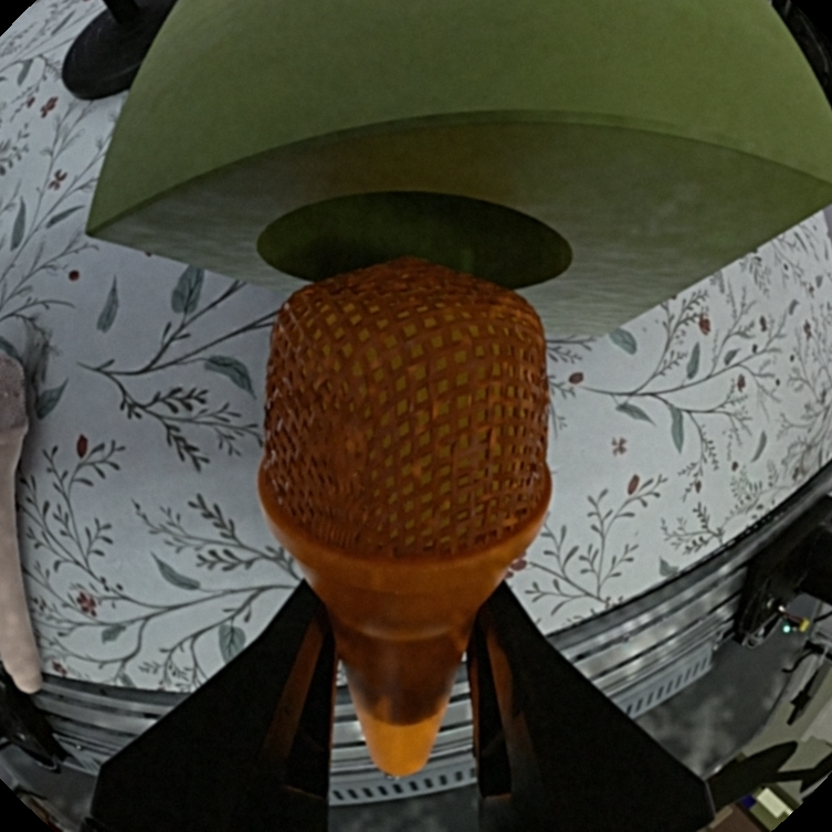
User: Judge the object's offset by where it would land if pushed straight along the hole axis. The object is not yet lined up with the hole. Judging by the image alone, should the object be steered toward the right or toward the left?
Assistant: Toward the right
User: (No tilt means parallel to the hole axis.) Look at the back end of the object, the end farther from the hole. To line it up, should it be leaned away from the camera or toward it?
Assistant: Toward it
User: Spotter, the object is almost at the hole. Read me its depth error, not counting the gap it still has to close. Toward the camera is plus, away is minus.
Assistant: +9 mm
